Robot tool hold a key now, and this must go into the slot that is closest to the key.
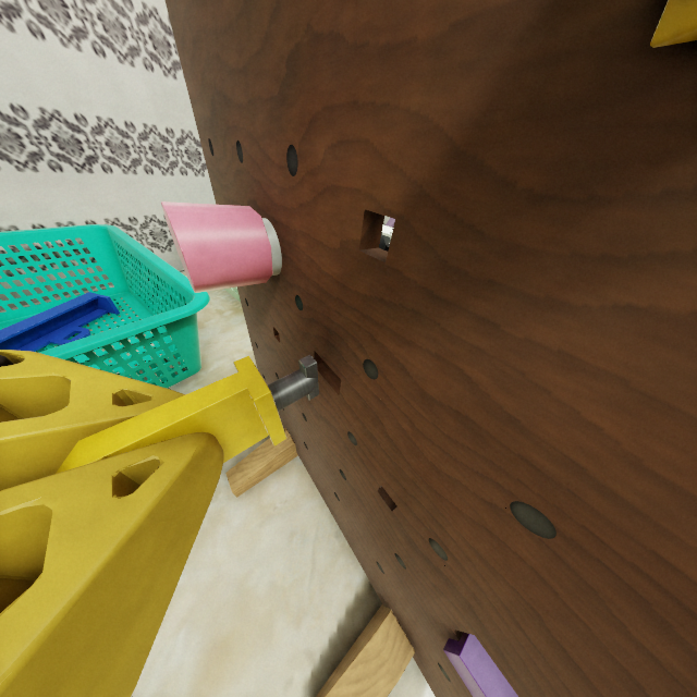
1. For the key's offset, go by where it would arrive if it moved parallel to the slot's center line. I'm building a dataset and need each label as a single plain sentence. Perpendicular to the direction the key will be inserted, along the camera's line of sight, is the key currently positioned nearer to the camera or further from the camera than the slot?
It is positioned nearer to the camera.

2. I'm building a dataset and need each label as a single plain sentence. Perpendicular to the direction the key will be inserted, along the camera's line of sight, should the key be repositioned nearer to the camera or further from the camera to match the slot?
It should be repositioned further from the camera.

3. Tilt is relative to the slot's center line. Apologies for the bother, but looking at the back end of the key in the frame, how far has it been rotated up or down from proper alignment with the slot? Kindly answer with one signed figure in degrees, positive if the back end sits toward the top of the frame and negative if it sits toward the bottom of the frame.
-2°

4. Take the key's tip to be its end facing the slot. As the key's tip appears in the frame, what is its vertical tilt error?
Tip tilted up

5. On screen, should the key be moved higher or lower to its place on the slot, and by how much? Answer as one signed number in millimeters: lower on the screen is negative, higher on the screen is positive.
-0.7 mm

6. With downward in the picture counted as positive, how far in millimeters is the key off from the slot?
-0.7 mm

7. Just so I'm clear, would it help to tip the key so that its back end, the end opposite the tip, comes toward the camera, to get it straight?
Yes

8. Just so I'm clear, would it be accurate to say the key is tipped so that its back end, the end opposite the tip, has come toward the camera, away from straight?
No

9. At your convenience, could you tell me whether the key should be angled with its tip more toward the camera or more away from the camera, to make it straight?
Away
